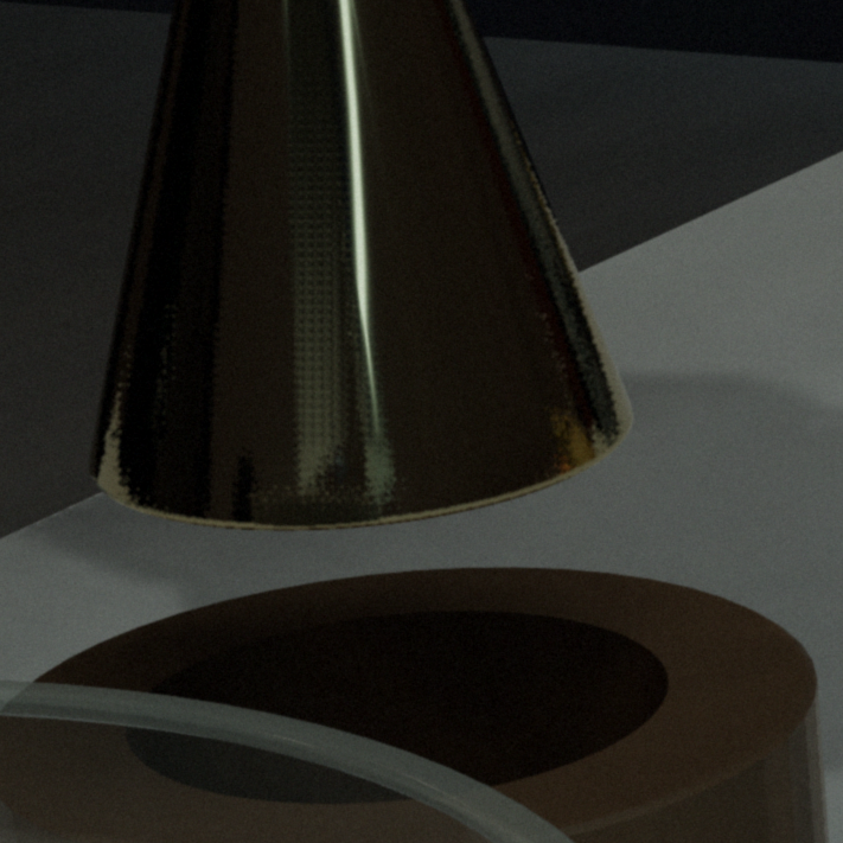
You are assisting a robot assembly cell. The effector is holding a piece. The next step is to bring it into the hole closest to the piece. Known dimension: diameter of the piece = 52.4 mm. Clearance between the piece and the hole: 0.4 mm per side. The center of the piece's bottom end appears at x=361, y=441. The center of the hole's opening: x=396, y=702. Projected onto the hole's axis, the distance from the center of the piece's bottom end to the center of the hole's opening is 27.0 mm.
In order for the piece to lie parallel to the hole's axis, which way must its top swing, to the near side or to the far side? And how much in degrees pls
far side, 1 degree
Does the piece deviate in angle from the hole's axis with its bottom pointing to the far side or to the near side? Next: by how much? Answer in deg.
far side, 1 degree
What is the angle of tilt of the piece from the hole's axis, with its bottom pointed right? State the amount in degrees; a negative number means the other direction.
0
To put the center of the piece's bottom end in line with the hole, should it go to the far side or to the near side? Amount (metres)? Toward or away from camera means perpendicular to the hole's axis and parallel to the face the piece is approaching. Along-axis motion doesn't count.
0.000 m
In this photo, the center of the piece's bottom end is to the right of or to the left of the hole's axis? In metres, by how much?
left, 0.001 m
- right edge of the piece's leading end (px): x=632, y=414
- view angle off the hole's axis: 70 degrees
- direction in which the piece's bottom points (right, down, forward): [0.09, 0.93, 0.36]
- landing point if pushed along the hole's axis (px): x=388, y=704
